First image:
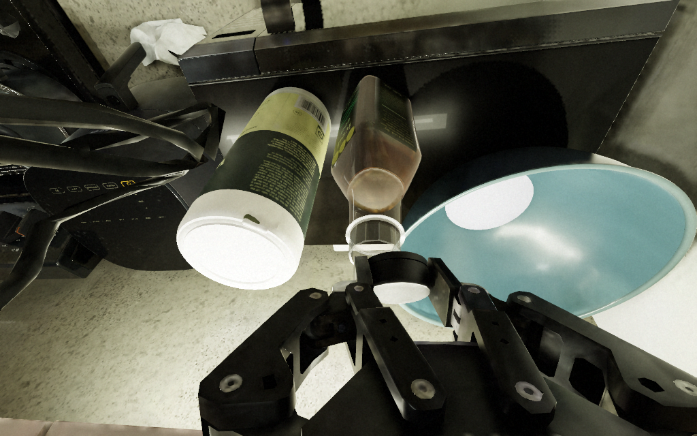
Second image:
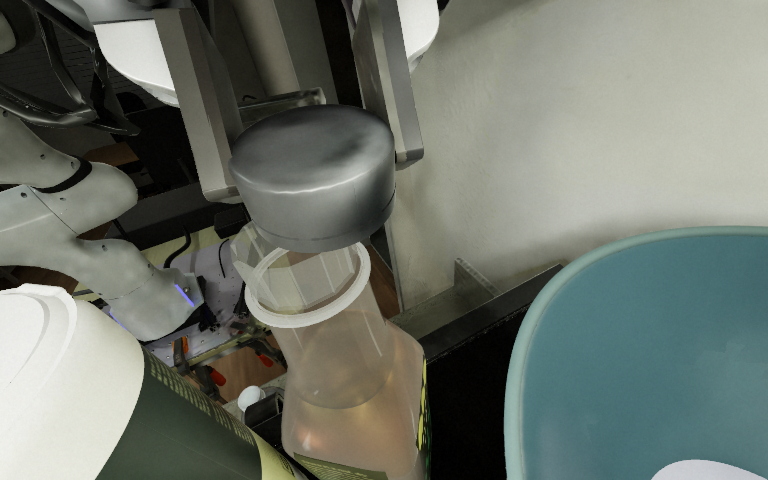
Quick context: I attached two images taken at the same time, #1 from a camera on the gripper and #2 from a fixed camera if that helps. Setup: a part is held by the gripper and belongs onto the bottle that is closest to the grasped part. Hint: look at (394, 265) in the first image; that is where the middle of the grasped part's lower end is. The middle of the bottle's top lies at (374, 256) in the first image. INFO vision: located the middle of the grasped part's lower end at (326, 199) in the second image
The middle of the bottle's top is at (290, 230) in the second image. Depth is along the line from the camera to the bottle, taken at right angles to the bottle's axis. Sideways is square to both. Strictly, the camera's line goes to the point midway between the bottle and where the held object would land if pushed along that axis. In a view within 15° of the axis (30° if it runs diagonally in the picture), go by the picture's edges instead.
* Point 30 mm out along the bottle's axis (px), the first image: (374, 300)
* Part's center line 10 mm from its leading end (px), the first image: (396, 280)
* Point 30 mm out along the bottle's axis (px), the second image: (241, 118)
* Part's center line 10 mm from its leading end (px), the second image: (319, 168)
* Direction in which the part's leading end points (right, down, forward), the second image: [0.01, 0.67, 0.74]
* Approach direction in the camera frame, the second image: [0.14, 0.77, 0.62]
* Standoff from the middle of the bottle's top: 5.8 mm
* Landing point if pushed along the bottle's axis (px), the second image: (331, 217)
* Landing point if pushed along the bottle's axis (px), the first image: (394, 257)

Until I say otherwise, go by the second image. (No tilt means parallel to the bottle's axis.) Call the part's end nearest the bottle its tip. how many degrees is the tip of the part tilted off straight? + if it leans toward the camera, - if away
-10.8°

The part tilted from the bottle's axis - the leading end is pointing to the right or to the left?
Left

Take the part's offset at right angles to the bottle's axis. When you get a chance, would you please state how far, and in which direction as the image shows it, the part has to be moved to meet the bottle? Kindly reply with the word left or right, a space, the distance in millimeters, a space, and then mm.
left 12.0 mm

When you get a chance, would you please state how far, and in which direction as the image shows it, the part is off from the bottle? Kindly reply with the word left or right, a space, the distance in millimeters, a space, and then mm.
right 12.0 mm

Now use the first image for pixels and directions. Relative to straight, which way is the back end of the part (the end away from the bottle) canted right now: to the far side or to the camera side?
Far side

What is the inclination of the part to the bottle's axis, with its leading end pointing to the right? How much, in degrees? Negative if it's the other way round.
-2.9

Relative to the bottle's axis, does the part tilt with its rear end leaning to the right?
Yes
